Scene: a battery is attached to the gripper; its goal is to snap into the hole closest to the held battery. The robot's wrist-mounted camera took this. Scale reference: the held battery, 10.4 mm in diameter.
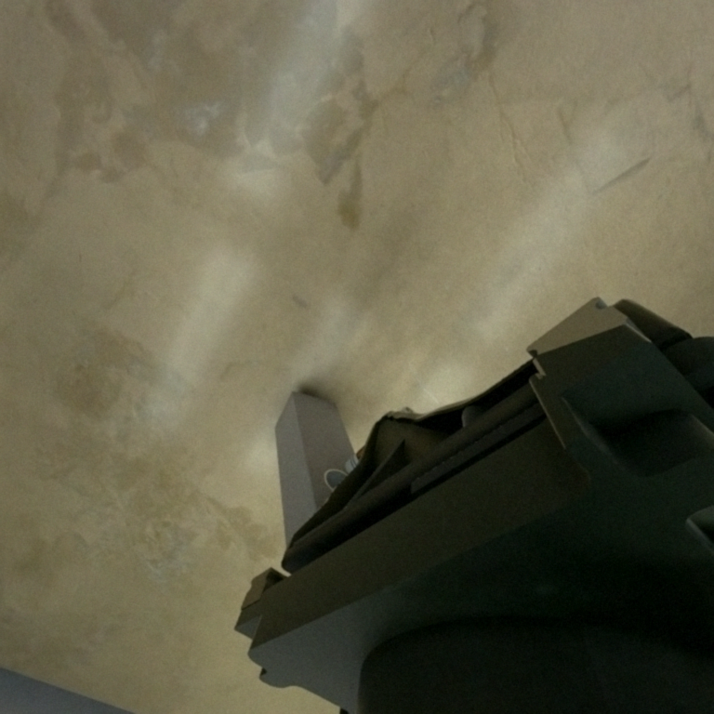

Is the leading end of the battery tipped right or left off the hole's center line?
left

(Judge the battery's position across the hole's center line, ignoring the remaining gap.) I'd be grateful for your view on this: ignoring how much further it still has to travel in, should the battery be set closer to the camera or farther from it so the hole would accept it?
closer

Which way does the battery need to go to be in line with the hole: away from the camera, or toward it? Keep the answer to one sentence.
It needs to go toward the camera.
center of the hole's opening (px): [339, 481]
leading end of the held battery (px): [352, 471]
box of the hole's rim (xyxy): [325, 470, 353, 494]
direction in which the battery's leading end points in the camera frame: [-0.65, 0.71, 0.27]
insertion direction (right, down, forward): [-0.45, 0.85, 0.29]
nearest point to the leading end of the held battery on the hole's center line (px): [344, 474]
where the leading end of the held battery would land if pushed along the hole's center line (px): [348, 478]
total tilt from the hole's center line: 14 degrees
